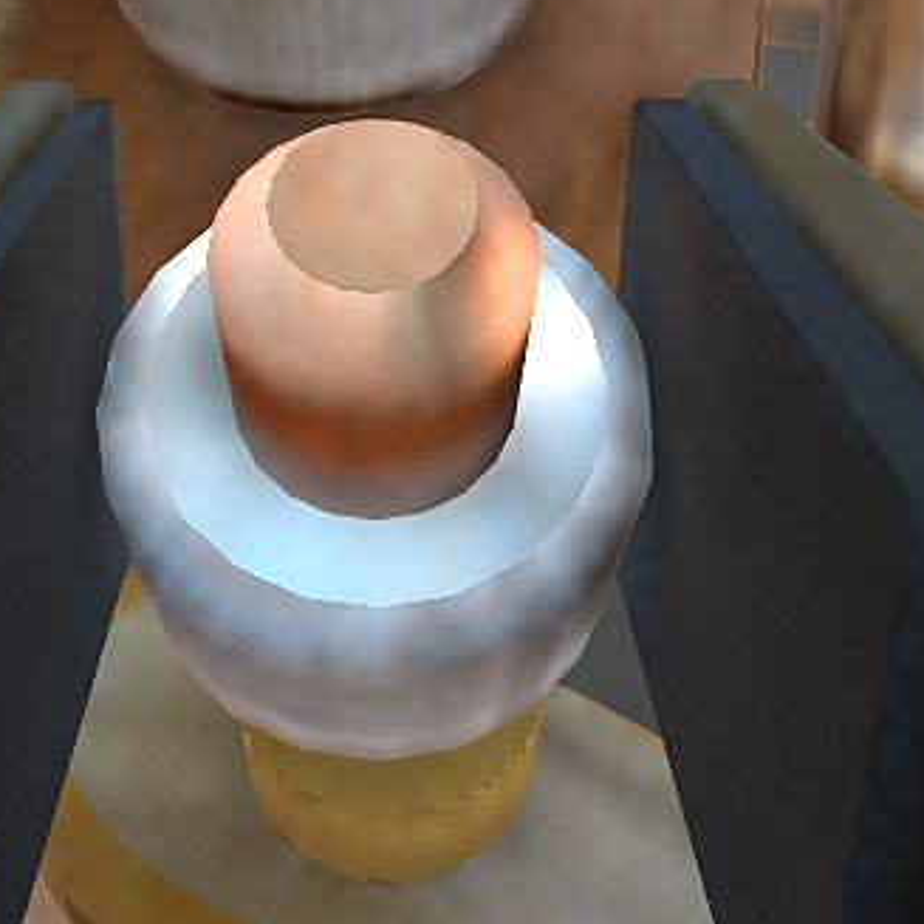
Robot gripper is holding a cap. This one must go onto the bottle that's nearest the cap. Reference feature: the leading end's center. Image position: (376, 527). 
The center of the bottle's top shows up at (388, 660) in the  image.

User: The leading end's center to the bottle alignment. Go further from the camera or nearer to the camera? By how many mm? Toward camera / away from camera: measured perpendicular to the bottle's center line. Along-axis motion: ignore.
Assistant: Further, 1.7 mm

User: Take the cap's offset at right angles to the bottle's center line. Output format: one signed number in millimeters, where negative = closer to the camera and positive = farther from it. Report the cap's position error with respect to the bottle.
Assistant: -1.7

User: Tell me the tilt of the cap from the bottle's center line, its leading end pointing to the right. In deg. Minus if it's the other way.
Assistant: 0

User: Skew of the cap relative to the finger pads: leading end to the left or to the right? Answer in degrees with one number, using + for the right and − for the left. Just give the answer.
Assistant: +1

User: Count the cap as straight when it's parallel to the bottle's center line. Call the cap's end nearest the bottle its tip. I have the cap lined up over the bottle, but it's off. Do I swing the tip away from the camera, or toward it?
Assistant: Toward the camera.

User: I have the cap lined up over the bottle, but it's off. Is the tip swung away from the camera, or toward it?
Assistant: Away from the camera.

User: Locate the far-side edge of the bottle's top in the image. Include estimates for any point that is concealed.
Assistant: (384, 525)

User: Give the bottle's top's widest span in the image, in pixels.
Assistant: 317 px

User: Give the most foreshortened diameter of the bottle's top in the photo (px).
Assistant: 284 px

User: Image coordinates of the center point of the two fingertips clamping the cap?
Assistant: (375, 317)

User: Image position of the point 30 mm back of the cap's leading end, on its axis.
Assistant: (373, 279)

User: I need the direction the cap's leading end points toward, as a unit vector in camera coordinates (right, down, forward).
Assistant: [0.04, 0.44, 0.90]

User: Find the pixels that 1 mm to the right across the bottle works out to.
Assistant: 12.7

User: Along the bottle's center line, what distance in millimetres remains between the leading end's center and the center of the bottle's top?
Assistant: 22.5 mm

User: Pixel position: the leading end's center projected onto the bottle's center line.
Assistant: (384, 505)

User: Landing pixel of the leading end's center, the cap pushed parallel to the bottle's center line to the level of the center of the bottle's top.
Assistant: (381, 680)
